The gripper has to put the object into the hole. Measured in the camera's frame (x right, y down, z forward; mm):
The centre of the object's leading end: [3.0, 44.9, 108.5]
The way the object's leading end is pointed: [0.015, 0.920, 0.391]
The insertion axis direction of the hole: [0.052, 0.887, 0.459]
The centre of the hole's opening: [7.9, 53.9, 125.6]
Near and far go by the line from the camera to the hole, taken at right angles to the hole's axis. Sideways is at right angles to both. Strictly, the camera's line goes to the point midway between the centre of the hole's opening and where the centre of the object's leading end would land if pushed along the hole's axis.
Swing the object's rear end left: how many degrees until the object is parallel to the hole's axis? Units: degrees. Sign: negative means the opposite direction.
2

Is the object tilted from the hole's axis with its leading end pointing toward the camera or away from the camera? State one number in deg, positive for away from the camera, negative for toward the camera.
-4

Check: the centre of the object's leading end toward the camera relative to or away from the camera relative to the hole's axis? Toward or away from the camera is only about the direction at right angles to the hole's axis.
toward

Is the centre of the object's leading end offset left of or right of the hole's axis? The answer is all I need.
left
